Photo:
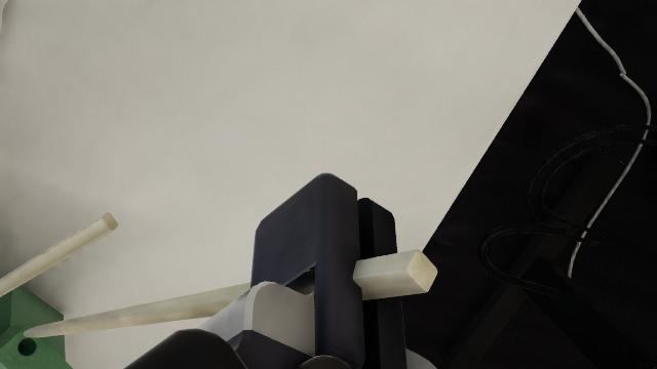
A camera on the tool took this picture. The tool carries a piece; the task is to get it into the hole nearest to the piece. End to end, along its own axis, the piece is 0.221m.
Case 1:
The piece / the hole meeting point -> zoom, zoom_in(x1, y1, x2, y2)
zoom_in(0, 259, 110, 369)
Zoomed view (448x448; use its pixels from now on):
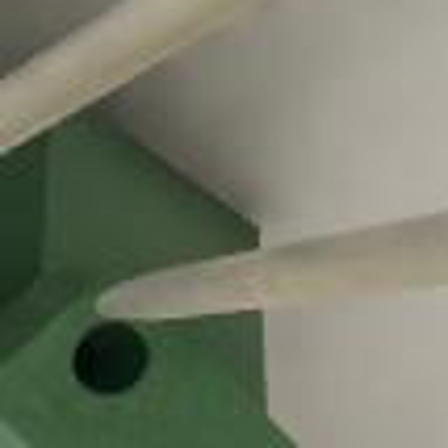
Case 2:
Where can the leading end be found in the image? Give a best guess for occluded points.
(106, 303)
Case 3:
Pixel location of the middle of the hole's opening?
(111, 358)
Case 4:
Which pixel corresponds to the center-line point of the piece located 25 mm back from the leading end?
(178, 292)
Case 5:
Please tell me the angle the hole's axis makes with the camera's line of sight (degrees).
15°
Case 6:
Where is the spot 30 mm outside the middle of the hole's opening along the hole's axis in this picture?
(208, 347)
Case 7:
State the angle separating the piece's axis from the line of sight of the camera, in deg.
14°
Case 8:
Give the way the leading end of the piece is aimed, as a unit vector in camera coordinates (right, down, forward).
[-0.60, 0.21, 0.77]
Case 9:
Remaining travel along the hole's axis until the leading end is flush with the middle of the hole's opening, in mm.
0.2 mm
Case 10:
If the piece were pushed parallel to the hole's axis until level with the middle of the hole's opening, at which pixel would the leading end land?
(105, 304)
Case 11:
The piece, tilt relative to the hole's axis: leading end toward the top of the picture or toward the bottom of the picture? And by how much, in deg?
0°
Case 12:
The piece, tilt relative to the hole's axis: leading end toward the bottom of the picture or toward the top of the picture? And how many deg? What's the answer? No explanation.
0°
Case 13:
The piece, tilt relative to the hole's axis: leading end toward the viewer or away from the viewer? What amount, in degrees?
away, 1°
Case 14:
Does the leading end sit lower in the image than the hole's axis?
no
